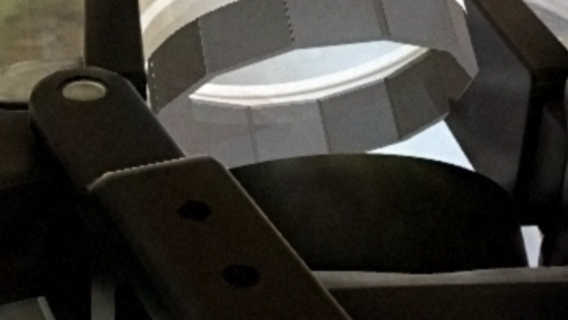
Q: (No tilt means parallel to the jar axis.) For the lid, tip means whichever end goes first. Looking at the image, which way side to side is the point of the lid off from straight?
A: Right

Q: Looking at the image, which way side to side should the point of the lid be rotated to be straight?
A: Left

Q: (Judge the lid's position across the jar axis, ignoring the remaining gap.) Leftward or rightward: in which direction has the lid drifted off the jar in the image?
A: Leftward

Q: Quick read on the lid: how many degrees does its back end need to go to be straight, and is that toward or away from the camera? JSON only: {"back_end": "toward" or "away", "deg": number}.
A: {"back_end": "away", "deg": 5.4}

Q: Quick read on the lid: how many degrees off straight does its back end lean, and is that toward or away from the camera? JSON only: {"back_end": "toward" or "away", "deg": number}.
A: {"back_end": "toward", "deg": 5.4}

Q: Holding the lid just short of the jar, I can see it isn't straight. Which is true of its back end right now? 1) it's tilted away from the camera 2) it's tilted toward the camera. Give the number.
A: 2
